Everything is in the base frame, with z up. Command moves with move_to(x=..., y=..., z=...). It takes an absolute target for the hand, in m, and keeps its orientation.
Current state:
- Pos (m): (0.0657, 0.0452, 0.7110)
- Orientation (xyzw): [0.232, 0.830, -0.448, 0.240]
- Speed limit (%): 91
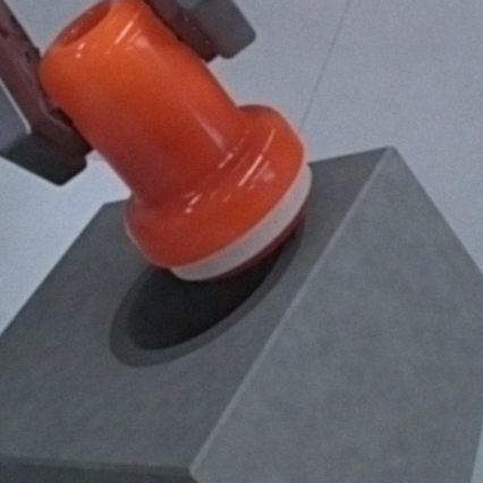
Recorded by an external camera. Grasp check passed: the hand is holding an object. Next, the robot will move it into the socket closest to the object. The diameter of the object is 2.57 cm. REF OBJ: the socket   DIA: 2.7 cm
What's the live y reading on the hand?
0.0452 m
